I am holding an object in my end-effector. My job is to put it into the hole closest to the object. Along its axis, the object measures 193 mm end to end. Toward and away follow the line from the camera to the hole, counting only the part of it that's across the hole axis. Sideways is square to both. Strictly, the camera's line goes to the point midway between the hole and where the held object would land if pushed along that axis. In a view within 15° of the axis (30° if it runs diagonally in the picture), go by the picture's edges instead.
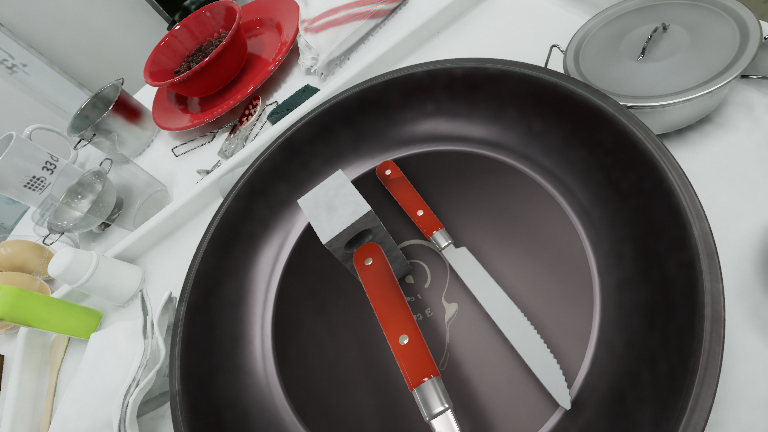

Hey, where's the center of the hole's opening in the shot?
(358, 240)
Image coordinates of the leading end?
(363, 246)
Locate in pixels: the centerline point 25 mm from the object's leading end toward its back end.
(378, 278)
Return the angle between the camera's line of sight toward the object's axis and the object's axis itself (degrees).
46
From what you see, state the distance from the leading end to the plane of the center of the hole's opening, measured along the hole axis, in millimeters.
2.6
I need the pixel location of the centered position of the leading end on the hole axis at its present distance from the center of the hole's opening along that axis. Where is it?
(360, 243)
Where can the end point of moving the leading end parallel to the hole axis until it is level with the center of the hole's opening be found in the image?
(361, 243)
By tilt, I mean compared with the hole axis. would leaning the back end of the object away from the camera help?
yes
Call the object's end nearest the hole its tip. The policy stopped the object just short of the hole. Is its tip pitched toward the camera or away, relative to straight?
Its tip is pitched away from the camera.
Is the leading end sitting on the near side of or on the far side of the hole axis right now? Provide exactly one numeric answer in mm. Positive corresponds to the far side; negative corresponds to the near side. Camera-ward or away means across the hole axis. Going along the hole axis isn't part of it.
3.8
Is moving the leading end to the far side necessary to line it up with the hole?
No
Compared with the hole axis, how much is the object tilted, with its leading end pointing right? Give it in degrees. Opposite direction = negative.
7
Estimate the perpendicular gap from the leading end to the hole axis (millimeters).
3.9
